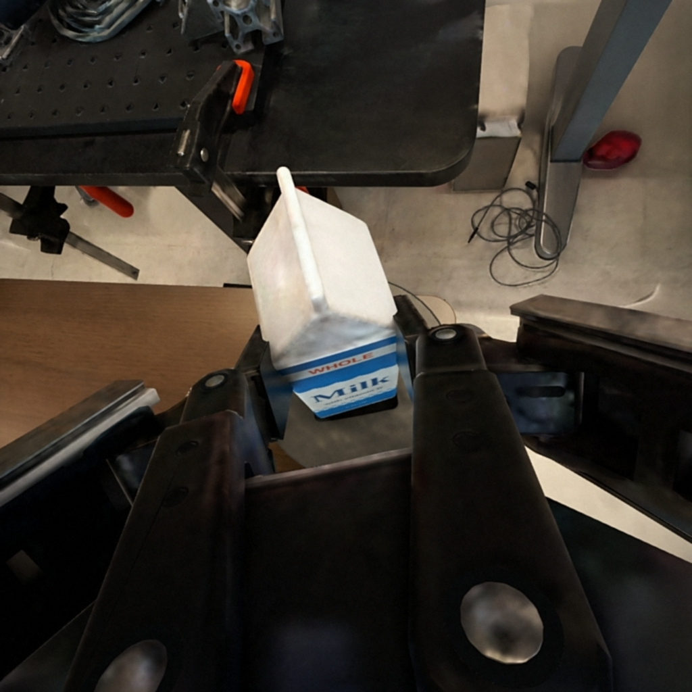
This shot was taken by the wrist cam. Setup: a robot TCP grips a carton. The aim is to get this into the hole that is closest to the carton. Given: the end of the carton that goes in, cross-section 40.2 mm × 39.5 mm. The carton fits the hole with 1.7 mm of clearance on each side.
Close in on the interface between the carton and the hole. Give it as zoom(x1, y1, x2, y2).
zoom(140, 180, 460, 500)
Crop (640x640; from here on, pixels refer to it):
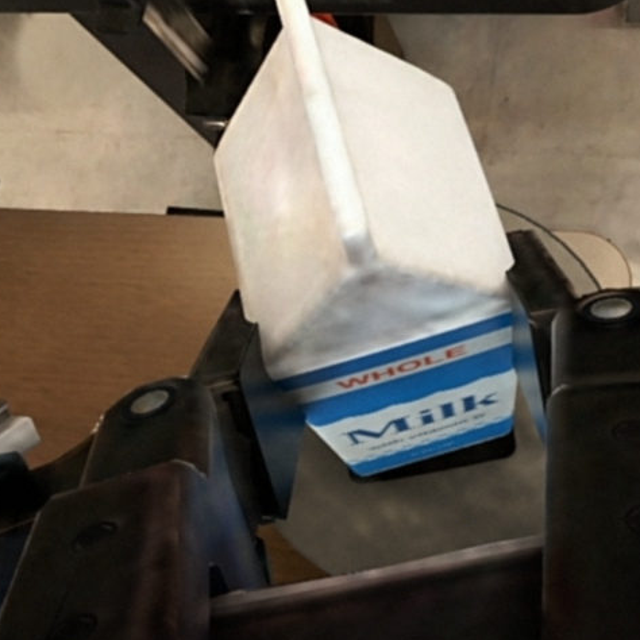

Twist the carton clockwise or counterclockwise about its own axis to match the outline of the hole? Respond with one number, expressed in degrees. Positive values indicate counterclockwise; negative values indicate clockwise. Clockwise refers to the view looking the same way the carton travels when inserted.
-7.1

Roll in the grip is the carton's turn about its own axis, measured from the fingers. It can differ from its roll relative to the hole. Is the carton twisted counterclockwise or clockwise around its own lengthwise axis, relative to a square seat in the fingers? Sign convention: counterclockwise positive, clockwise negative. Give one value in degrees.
5.4

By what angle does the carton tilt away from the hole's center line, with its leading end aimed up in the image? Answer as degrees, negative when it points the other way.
-9.7

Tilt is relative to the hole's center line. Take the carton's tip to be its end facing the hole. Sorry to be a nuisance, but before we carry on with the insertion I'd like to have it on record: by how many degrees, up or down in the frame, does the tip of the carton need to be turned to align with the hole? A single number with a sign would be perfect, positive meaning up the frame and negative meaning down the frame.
+9.7°

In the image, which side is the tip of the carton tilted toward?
Left

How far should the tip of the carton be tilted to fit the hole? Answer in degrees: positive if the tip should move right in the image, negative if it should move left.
+5.5°

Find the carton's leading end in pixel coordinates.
(414, 380)

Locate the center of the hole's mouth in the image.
(418, 385)

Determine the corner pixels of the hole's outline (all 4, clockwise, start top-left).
(326, 320), (486, 285), (520, 457), (350, 487)

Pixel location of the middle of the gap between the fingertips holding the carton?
(394, 311)

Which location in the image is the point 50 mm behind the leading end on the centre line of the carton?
(383, 296)

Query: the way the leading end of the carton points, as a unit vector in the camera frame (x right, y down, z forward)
[0.11, 0.36, 0.93]

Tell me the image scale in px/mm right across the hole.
3.9

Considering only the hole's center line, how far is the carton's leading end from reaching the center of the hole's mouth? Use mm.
Hard to tell when looking along the axis: probably 2 to 22 mm. A side view would help.
